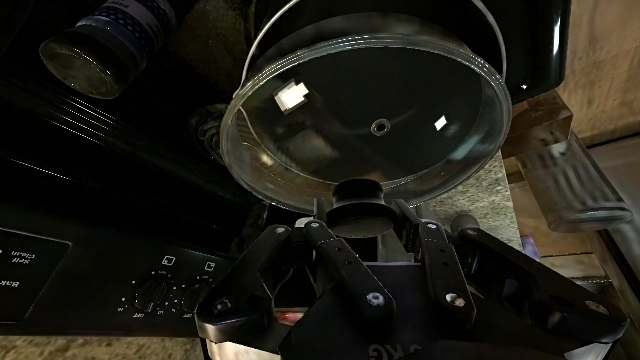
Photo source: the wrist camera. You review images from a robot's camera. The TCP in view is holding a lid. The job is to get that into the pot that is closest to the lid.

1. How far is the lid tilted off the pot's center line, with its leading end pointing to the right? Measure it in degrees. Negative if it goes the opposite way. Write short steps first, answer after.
Leading end at (352, 140)
50 mm back along its center line: (357, 191)
If it were straight, that would be at (352, 190)
The difference has a component of 4.0 px to the right
At about 1.33 px/mm, that's 4.0 / 1.33 = 3.0 mm
Its back end leans asin(3.0 / 50) = 3° that way, so its leading end points to the left
Answer: -3
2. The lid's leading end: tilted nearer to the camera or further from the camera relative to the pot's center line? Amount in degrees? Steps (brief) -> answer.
If it were straight, the lid would be seen about 48° from end-on
It's seen about 50° from end-on
Its back end leans 50 - 48 = 2° further from the camera, so its leading end points nearer to the camera
Answer: nearer, 2°
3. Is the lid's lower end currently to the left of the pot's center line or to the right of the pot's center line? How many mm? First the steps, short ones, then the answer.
Leading end at (352, 140), pot at (361, 123)
Gap along the axis ≈ 12.0 mm
Pushed straight in, it lands at (352, 130)
Its miss has a component of 9.3 px to the left
Scale that way ≈ 1.14 px/mm
Offset = 9.3 / 1.14 = 8.2 mm
Answer: left, 8.2 mm
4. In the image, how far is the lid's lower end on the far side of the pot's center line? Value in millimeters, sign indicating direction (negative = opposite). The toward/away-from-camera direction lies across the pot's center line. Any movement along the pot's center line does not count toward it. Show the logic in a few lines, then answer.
Leading end at (352, 140), pot at (361, 123)
Gap along the axis ≈ 12.0 mm
Pushed straight in, it lands at (352, 130)
Its miss has a component of 6.7 px further from the camera
Scale that way ≈ 0.82 px/mm
Offset = 6.7 / 0.82 = 8.2 mm
Answer: 8.2
